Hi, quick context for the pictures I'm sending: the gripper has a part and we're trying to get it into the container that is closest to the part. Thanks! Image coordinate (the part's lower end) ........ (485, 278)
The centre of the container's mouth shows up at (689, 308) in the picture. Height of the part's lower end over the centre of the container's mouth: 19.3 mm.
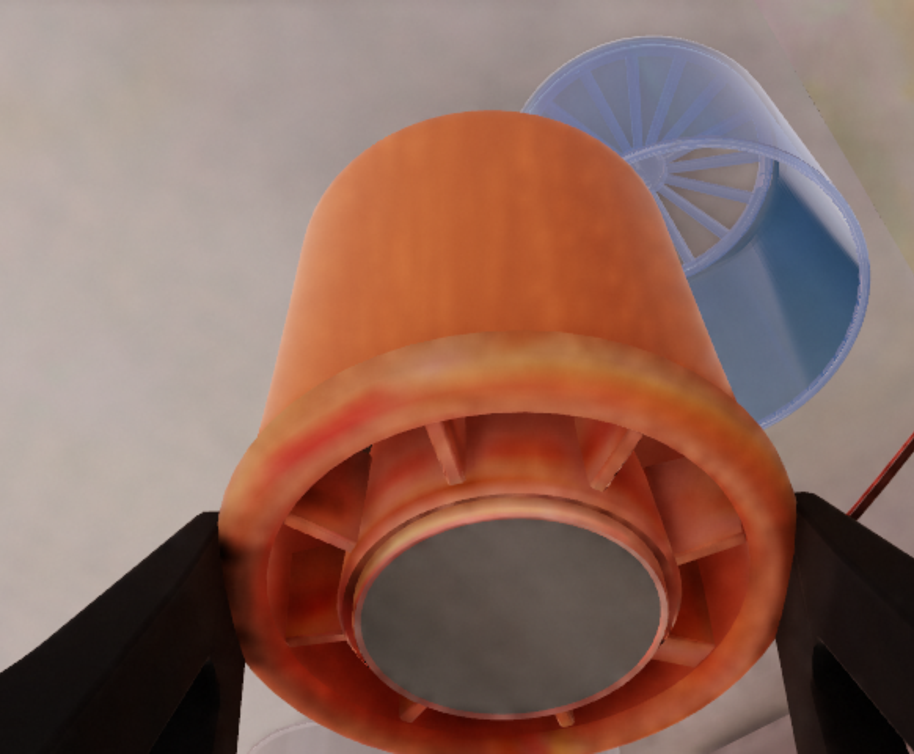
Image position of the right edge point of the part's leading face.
(667, 236)
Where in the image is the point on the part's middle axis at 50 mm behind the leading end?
(505, 554)
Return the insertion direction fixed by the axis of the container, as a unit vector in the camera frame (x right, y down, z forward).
[-0.02, -0.55, 0.84]
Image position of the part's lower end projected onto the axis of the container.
(713, 375)
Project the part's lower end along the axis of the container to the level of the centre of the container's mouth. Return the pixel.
(481, 216)
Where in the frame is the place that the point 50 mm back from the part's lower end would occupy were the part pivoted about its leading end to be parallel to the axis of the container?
(501, 519)
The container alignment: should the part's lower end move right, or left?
Right
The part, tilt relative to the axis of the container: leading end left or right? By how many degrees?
Right, 1°
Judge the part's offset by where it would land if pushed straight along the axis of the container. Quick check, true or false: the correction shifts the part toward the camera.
False
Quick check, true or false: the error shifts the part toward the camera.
True
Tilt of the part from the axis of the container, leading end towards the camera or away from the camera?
Towards
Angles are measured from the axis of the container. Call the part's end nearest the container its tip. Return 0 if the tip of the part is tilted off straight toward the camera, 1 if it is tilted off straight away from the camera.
0
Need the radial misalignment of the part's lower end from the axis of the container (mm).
36.4 mm
